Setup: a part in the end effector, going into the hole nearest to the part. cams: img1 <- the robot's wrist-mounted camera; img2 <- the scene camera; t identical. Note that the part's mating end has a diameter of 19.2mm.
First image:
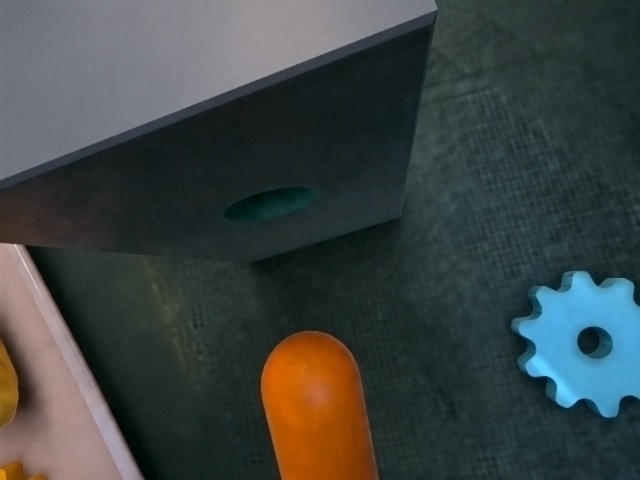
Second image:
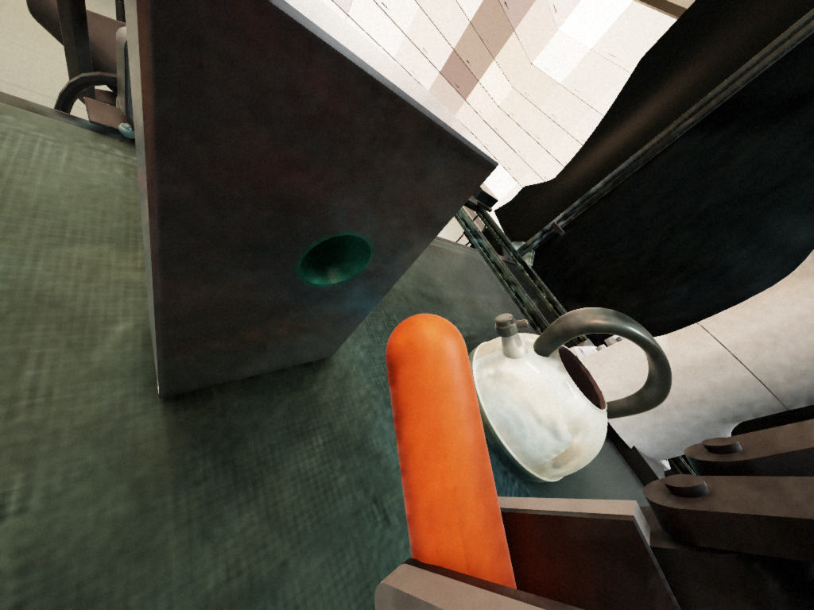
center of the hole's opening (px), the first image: (270, 205)
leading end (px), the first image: (301, 336)
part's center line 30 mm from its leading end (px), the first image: (329, 472)
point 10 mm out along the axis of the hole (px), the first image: (280, 245)
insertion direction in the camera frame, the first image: [-0.27, -0.95, 0.15]
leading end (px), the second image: (419, 314)
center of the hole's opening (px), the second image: (337, 262)
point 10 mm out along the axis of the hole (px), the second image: (349, 287)
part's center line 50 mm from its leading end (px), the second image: (460, 559)
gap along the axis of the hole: 30 mm
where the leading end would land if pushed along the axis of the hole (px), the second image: (369, 227)
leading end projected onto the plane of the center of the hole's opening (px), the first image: (261, 185)

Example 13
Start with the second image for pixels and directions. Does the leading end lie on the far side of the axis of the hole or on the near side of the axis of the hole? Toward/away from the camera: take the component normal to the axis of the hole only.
near side

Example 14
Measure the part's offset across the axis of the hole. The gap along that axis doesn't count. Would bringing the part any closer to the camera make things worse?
Yes

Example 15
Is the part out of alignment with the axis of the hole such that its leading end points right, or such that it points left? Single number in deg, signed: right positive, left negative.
19

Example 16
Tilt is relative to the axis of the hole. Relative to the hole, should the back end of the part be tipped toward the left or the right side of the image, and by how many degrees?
Toward the right side, 19 degrees

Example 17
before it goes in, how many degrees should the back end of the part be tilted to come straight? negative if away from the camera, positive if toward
+7°

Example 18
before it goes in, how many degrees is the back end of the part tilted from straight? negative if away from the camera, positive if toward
-7°

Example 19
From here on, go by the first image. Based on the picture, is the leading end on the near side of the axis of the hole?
yes

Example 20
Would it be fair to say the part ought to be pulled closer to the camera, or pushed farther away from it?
pushed
